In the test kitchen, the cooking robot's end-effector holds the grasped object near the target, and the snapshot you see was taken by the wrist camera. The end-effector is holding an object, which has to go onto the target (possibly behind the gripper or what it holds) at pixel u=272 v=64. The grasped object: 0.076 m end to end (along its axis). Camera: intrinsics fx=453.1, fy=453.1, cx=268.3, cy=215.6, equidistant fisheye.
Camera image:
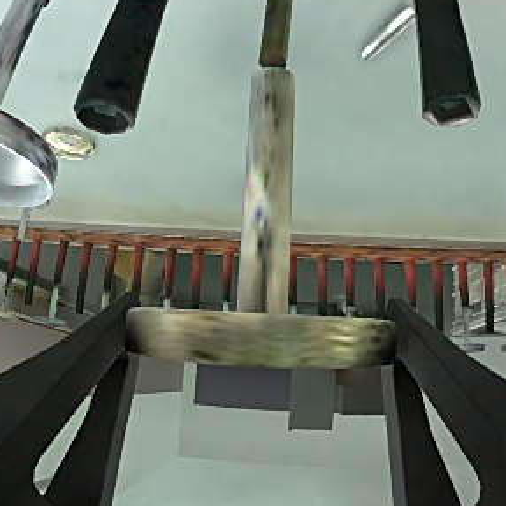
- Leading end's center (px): (273, 78)
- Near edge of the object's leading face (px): (274, 66)
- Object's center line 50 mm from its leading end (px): (265, 252)
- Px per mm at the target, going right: 3.5
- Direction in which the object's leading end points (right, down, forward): [0.05, -0.97, 0.25]
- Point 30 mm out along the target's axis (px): (266, 155)
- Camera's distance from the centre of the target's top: 13.2 cm
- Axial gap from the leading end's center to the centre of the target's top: 3.7 mm
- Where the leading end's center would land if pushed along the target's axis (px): (274, 68)
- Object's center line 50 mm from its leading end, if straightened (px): (262, 247)

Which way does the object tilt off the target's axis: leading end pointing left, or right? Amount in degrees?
Left, 1°

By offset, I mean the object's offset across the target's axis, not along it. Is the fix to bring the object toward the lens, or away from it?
Toward the lens, 1.8 mm.

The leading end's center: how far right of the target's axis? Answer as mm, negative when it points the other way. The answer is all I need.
0.5

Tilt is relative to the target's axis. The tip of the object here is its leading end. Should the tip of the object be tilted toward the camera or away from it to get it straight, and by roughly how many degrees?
Away from the camera, 6°

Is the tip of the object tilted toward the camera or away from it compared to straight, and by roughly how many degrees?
Toward the camera, 6°
